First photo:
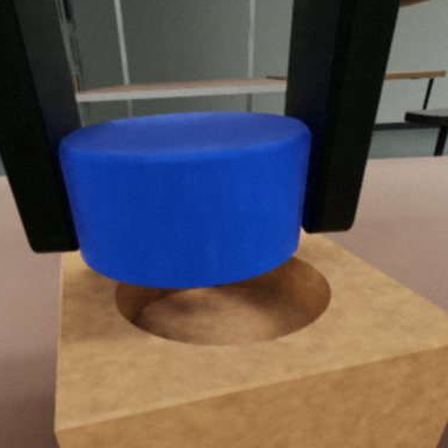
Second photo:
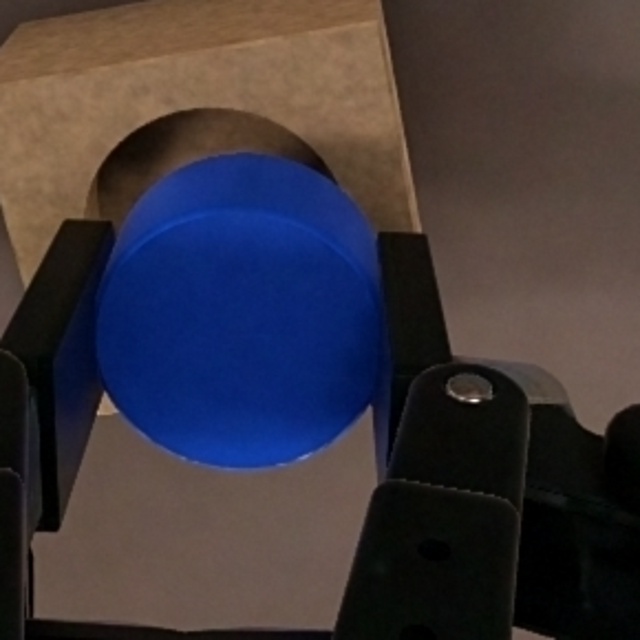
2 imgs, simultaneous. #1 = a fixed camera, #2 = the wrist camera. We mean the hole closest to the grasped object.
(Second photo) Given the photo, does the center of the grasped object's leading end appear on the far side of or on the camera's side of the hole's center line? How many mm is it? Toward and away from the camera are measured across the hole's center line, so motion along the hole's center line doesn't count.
far side, 2 mm
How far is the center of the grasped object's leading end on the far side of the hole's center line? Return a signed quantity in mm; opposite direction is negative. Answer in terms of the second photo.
2
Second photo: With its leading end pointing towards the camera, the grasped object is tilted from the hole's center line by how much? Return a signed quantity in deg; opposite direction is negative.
-2
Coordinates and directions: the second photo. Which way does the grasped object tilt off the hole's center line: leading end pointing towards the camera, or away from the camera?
away
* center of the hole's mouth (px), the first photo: (220, 284)
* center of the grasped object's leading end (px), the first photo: (189, 235)
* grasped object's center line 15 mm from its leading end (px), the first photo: (183, 142)
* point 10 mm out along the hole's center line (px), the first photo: (220, 231)
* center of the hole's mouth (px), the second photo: (215, 230)
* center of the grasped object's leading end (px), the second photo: (247, 279)
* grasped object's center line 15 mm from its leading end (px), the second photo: (239, 336)
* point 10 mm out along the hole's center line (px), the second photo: (208, 265)
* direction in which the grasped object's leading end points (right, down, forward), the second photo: [0.03, -0.26, 0.97]
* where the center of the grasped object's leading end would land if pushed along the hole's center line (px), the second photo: (251, 249)
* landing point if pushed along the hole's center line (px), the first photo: (191, 279)
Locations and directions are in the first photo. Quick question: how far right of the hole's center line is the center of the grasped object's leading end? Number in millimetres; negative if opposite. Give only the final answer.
-5
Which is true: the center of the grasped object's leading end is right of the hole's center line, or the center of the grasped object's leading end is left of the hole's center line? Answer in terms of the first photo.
left
